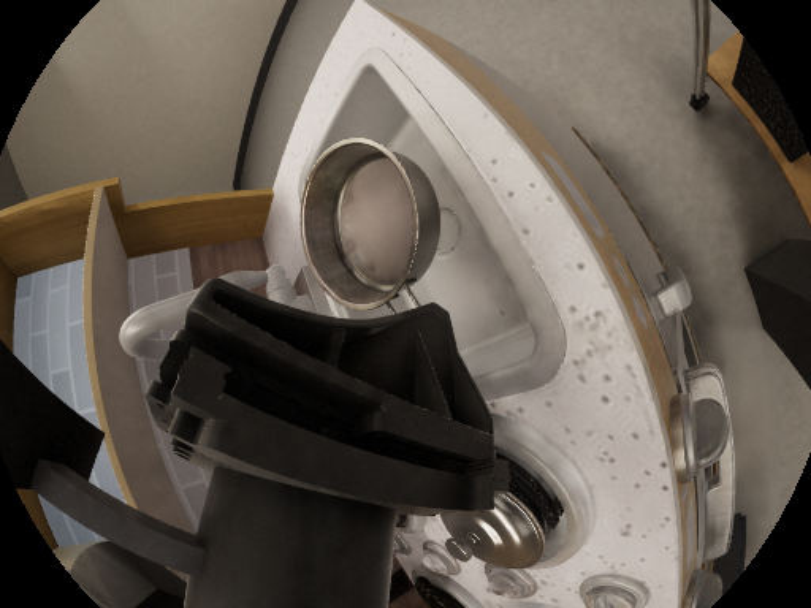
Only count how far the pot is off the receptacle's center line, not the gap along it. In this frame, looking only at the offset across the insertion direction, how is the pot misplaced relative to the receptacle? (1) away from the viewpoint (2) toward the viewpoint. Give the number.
2

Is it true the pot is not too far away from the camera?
Yes

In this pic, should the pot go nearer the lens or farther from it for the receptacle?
Farther

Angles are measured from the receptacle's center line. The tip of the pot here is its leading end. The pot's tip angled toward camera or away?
away

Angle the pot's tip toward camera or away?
toward

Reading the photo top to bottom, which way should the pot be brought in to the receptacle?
Toward the bottom

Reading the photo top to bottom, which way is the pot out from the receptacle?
Toward the top
